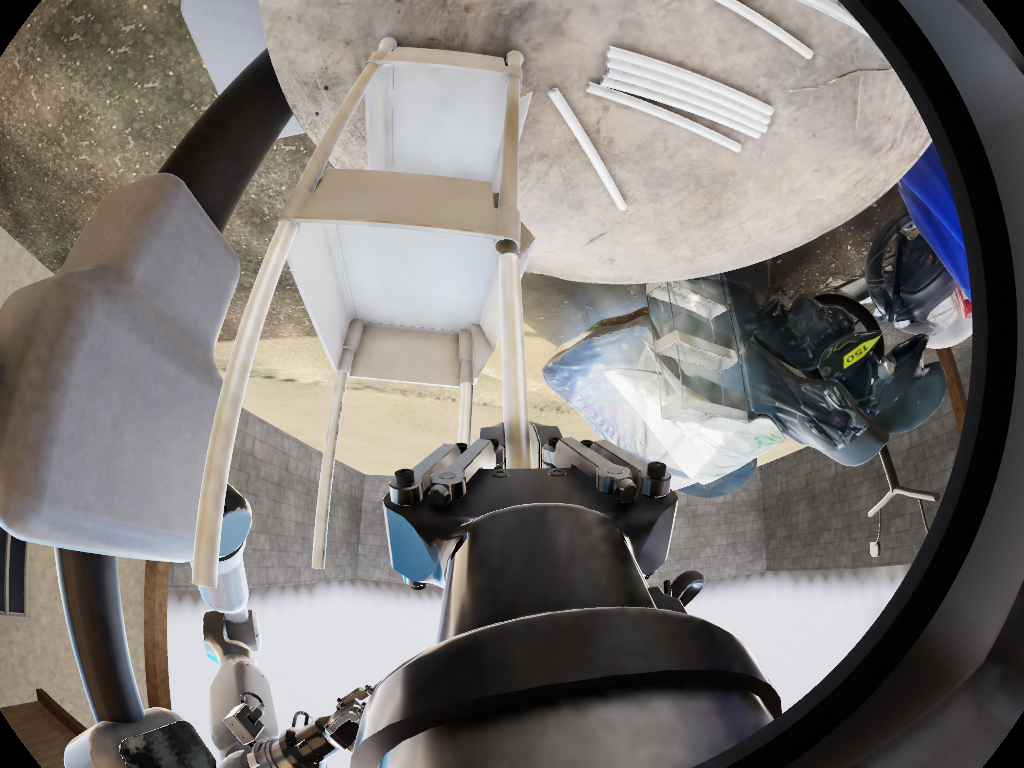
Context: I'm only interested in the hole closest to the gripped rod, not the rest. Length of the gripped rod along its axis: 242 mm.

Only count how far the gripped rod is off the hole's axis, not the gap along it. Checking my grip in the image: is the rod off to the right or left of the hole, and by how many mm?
Right, 2 mm
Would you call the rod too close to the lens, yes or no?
No
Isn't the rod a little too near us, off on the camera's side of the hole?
No
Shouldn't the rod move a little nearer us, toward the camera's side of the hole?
Yes
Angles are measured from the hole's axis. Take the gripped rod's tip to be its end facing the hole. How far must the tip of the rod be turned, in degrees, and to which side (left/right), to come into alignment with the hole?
3.4 degrees, right
